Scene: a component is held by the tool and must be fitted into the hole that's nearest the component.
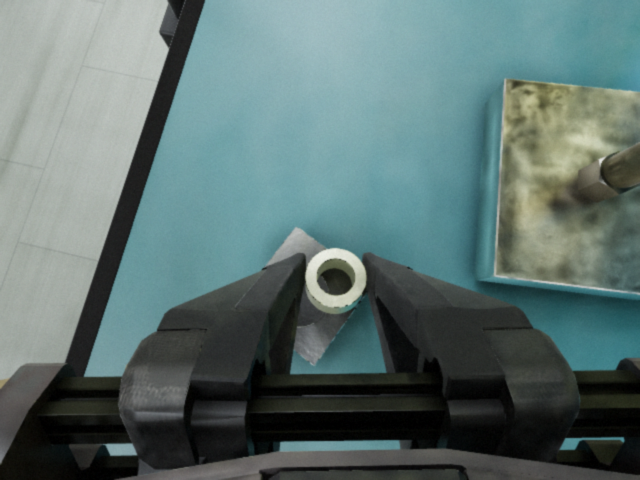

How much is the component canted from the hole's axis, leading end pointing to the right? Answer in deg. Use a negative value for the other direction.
-2.1

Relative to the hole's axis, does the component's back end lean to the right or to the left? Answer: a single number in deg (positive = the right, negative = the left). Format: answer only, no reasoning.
2.1

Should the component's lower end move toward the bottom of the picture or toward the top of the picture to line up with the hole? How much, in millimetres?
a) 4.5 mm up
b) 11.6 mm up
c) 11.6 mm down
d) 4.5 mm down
d

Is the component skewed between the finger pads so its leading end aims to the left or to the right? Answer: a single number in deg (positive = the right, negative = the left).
-1.0

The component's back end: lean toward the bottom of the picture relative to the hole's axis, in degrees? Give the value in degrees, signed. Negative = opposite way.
-13.6

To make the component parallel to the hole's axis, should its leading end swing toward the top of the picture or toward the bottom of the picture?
Up

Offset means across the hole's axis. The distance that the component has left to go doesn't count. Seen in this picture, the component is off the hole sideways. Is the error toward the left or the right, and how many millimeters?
Toward the right, 15.8 mm
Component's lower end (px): [334, 285]
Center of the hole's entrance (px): [298, 296]
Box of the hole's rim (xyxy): [268, 265, 329, 327]
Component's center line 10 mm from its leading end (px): [335, 278]
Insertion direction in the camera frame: [0.02, 0.17, 0.99]
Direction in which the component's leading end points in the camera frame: [-0.02, 0.39, 0.92]
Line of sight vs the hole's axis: 4.5°
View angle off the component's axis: 16.8°

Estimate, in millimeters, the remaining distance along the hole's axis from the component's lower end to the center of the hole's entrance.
Unclear from nearly end-on: about 0 to 15 mm. A look from the side would help.
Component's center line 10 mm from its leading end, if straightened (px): [334, 283]
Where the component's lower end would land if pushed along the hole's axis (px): [334, 285]
